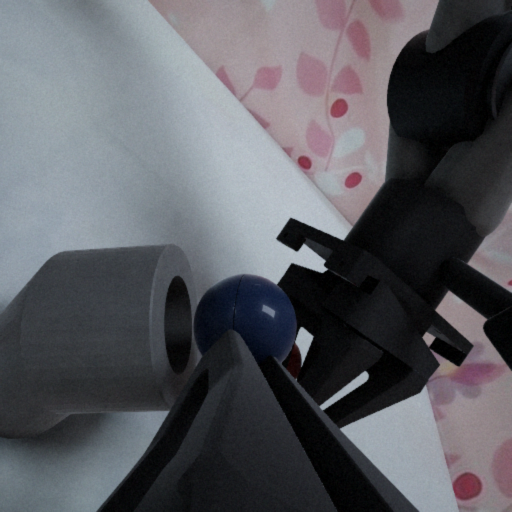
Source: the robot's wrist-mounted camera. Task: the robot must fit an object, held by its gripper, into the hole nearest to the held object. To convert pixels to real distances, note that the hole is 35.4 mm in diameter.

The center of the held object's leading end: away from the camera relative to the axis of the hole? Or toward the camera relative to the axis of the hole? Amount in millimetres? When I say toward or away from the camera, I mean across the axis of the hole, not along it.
6.3 mm toward

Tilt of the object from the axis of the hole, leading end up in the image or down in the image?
Up

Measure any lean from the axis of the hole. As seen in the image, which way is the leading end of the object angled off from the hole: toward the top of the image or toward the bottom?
top

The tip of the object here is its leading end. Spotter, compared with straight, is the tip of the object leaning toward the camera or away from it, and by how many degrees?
Away from the camera, 5°

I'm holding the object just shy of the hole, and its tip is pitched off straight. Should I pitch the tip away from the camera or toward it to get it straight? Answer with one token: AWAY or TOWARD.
TOWARD

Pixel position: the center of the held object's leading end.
(196, 323)

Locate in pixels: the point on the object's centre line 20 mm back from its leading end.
(252, 325)

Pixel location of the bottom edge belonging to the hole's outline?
(180, 374)

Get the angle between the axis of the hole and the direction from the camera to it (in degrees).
74

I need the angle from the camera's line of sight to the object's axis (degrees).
71

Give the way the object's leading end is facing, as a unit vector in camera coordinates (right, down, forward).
[-0.98, 0.00, 0.18]

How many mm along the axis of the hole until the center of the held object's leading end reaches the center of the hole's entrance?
7.7 mm

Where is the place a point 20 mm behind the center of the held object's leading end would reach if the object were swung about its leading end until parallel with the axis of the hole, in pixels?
(253, 320)

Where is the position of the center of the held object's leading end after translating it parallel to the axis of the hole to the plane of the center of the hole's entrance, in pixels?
(174, 324)

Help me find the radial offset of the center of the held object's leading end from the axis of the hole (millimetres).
6.3
